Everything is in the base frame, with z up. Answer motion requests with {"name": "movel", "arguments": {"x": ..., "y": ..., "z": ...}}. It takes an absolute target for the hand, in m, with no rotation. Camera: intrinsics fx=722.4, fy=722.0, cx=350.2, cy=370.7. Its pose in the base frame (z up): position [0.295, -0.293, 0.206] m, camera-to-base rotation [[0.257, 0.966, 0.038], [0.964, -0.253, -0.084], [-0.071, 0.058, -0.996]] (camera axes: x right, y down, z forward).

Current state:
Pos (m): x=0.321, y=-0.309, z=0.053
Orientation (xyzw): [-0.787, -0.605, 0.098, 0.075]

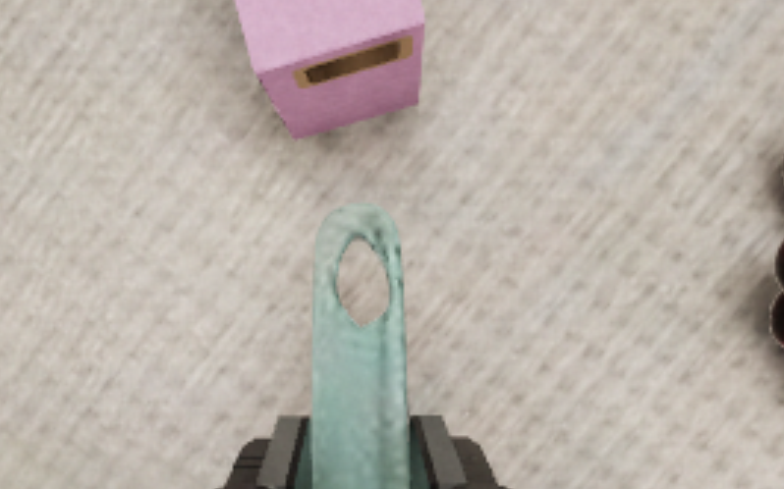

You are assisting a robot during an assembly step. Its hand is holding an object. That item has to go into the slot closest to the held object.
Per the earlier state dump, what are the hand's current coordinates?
x=0.321, y=-0.309, z=0.053
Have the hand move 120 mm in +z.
{"name": "movel", "arguments": {"x": 0.321, "y": -0.309, "z": 0.173}}
